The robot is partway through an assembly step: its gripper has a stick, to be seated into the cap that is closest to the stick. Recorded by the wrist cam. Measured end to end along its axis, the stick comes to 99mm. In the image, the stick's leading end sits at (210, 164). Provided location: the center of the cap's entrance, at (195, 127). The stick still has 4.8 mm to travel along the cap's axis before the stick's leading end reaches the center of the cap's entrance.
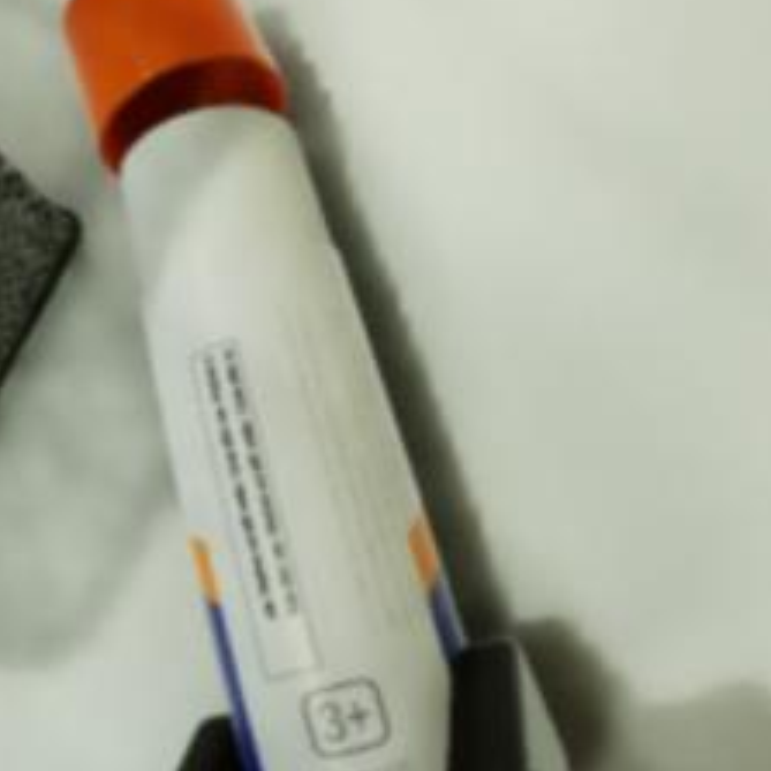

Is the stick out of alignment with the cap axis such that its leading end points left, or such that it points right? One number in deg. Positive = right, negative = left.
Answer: +7
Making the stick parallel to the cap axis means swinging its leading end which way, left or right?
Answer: Left
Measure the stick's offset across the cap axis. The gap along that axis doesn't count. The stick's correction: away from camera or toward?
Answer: Toward the camera.
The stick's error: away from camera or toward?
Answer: Away from the camera.
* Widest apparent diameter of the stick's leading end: 180 px
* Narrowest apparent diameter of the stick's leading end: 102 px
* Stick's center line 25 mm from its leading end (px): (252, 328)
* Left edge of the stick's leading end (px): (125, 190)
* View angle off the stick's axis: 56°
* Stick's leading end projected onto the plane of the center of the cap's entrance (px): (199, 138)
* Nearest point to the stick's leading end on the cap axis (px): (206, 153)
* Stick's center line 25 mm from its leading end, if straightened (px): (277, 320)
